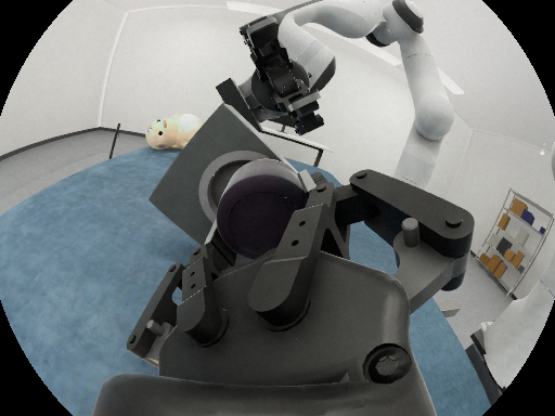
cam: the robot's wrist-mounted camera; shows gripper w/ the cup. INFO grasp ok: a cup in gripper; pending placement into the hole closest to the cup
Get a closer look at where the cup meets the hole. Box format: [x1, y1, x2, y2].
[160, 40, 380, 260]
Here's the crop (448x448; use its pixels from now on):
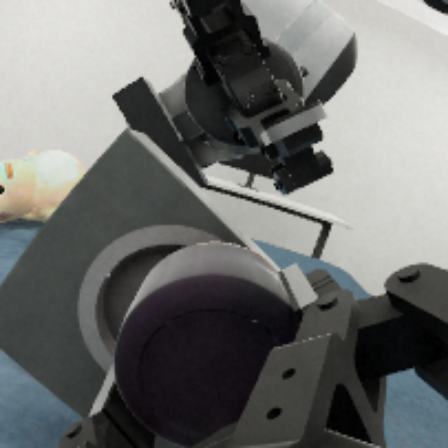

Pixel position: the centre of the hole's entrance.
[170, 319]

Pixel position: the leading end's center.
[215, 319]

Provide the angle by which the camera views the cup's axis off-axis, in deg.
22°

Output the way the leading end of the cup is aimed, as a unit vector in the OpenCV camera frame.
[-0.03, -0.43, 0.90]

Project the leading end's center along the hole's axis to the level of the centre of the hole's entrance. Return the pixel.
[216, 310]

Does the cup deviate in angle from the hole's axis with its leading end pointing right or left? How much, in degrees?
0°

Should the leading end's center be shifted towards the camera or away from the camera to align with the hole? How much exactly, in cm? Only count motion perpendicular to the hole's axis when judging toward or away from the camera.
Away, 0.76 cm

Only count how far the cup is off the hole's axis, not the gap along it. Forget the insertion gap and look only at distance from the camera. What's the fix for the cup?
Move it away from the camera.

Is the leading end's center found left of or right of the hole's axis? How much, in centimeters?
Right, 1.70 cm

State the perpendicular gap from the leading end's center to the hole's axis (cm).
1.86 cm
